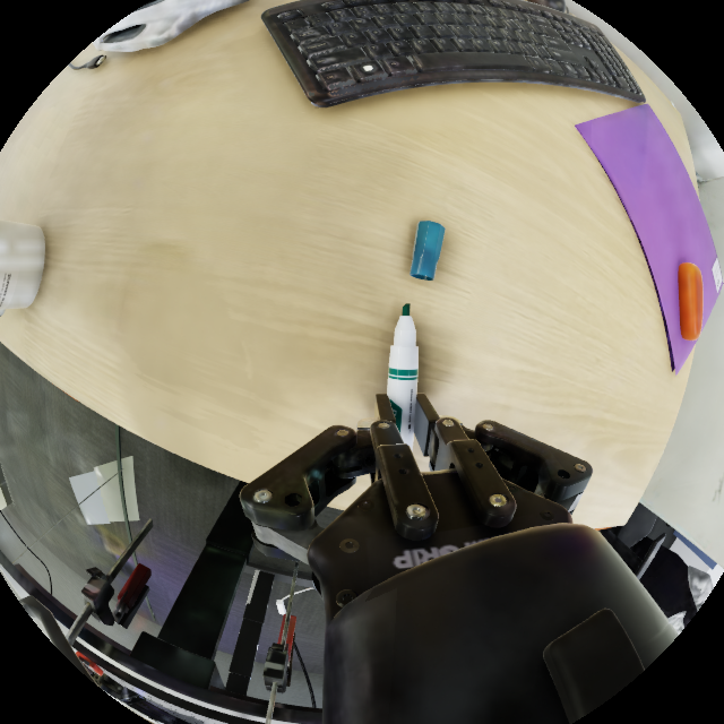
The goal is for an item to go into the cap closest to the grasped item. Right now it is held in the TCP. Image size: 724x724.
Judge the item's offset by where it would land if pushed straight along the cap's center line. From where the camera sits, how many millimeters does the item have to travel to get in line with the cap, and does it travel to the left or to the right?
5 mm, to the right
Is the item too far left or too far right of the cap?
left
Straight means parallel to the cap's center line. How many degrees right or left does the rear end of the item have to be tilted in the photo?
10° left.
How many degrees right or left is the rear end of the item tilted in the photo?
10° right.
